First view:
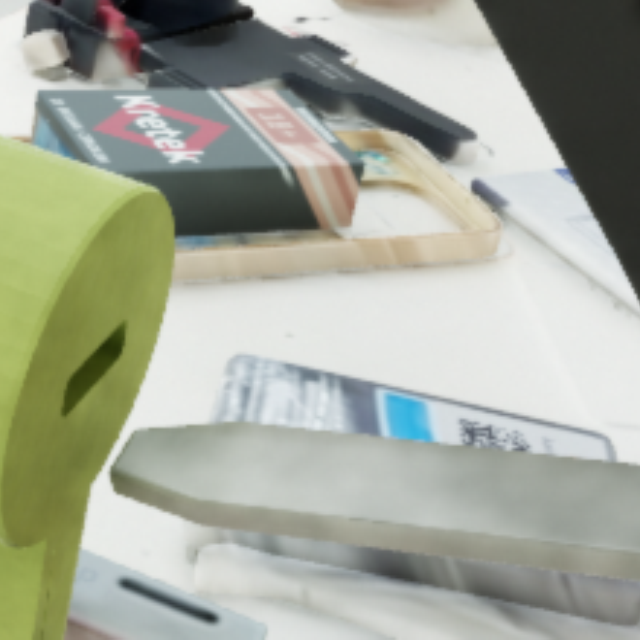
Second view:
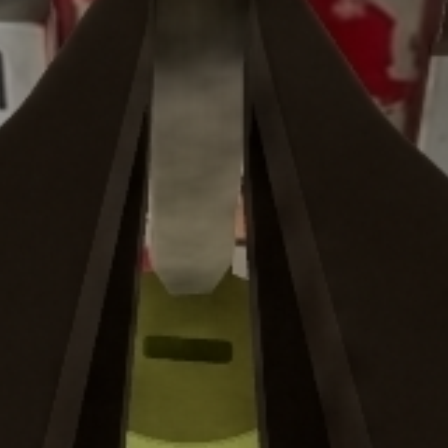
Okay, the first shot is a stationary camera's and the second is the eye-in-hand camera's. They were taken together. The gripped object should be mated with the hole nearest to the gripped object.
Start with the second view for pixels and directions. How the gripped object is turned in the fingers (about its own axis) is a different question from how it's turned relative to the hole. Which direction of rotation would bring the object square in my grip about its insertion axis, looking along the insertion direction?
Clockwise

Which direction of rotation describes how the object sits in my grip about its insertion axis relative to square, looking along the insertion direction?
Counterclockwise

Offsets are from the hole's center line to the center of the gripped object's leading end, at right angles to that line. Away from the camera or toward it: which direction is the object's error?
Away from the camera.

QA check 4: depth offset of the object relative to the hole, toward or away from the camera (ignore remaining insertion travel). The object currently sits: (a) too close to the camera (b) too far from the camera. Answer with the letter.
b

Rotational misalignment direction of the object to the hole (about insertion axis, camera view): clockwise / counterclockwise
counterclockwise

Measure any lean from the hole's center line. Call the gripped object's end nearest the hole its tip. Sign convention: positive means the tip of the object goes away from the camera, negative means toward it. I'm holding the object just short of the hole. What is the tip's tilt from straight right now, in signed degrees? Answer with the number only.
18
